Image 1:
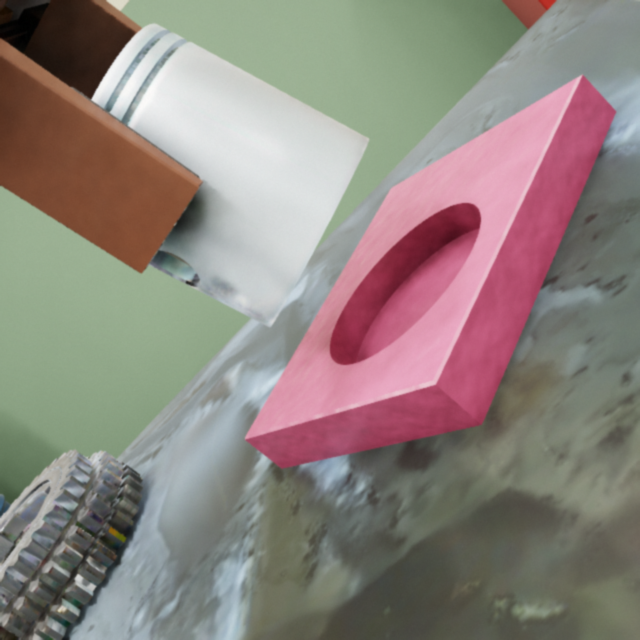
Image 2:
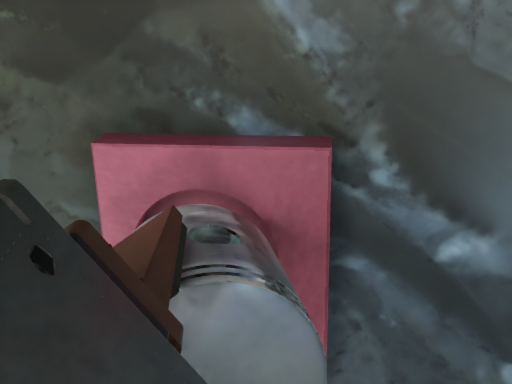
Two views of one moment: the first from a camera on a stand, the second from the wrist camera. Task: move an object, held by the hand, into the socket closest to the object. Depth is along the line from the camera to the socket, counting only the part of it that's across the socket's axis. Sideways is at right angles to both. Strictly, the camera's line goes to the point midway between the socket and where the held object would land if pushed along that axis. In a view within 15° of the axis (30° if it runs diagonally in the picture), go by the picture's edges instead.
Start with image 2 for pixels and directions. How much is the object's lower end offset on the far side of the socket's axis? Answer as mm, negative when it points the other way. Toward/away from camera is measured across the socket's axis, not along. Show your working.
Image 2: leading end at (196, 283), socket at (203, 259)
Image 1: leading end at (318, 233), socket at (401, 282)
Let g be the gap along the axis, d the offset away from image 2's camera, and s the offset to the right in image 2
s ≈ 1.3 mm
In image 2 it looks 8.5 mm out along the axis: 0.49 g + 0.87 d = 8.5
In image 1 it looks 24.9 mm out along the axis: 0.94 g + 0.07 d + 0.32 s = 24.9
Solving: g = 26.4 mm, d = -5.1 mm
=> -5.1

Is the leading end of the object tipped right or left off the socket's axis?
Left

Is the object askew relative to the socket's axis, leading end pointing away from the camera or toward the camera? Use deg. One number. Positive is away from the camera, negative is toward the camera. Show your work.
Leading end at (196, 283)
50 mm back along its center line: (211, 362)
If it were straight, that would be at (153, 376)
The difference has a component of 30.7 px toward the camera
At about 3.11 px/mm, that's 30.7 / 3.11 = 9.9 mm
Its rear end leans asin(9.9 / 50) = 11° that way, so its leading end points away from the camera
=> 11
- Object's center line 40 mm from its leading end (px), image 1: (183, 162)
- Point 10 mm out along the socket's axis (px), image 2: (198, 271)
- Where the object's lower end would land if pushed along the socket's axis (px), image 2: (212, 249)
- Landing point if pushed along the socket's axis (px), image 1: (388, 296)
